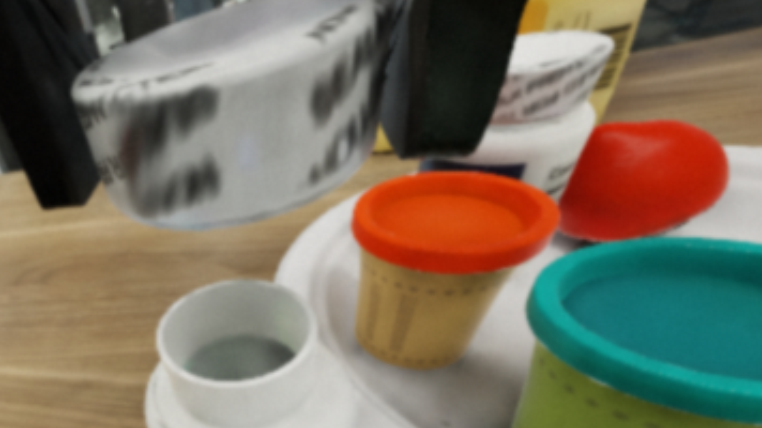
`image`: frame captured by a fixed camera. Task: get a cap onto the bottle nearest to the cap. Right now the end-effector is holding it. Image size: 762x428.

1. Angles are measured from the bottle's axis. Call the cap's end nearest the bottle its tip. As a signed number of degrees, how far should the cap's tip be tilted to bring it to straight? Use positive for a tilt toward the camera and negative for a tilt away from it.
+2°
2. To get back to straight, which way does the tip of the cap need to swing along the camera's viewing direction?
Toward the camera
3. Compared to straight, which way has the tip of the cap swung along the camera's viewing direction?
Away from the camera
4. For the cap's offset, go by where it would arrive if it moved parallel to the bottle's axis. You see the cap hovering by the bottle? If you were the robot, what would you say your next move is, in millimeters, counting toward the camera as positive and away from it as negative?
+2 mm
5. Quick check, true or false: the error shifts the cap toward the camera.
False
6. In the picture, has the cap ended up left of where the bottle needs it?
No
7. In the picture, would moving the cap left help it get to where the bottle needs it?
Yes
